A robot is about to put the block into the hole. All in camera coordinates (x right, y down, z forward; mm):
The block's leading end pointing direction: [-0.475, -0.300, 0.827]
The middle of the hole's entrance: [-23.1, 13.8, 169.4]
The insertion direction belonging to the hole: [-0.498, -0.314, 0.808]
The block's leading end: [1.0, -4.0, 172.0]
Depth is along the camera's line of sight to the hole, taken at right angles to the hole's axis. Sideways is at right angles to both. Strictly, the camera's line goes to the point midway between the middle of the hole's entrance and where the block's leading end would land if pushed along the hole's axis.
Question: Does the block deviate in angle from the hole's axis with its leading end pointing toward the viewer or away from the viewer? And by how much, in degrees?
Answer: away, 1.9 deg

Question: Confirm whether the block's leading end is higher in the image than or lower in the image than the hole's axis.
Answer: higher

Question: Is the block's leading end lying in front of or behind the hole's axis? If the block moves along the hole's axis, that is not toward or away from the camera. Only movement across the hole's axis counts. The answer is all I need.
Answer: behind
